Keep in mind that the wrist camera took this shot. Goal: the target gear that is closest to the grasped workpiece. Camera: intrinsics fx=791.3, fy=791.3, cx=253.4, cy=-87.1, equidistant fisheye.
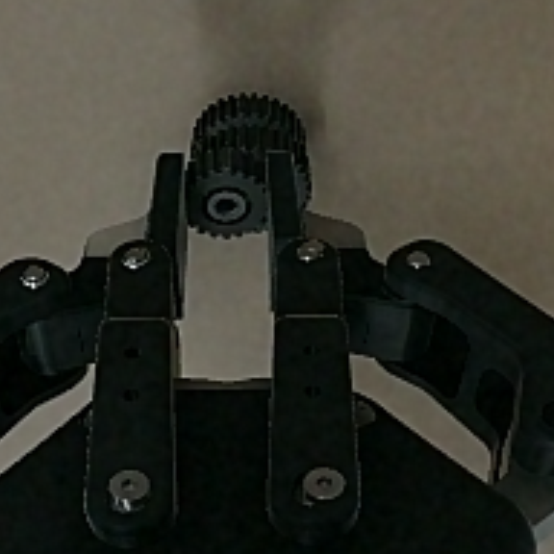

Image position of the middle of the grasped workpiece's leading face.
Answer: (225, 182)
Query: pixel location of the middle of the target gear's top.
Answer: (250, 193)
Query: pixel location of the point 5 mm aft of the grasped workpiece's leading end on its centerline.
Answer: (225, 194)
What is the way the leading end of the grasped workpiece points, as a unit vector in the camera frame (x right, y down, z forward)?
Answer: [-0.07, -0.31, 0.95]
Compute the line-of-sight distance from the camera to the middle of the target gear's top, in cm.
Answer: 21.5 cm
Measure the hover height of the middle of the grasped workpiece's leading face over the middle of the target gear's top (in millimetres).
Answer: 10.1
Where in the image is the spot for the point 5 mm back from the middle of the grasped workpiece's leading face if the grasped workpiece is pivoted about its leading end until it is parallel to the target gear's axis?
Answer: (224, 195)
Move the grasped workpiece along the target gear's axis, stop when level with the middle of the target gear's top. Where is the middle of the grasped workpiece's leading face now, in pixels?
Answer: (226, 156)
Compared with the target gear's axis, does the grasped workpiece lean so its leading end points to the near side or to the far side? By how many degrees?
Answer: 4° to the far side
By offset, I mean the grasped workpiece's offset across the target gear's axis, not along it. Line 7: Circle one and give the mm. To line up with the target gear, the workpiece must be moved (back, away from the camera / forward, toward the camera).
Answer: Back, away from the camera, 12.9 mm
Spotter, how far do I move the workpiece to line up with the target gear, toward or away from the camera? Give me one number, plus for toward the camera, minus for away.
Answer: -12.9 mm
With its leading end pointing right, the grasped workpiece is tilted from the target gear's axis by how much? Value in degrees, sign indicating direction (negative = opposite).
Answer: -4
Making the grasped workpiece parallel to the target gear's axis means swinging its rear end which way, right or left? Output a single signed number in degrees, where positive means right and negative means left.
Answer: -4
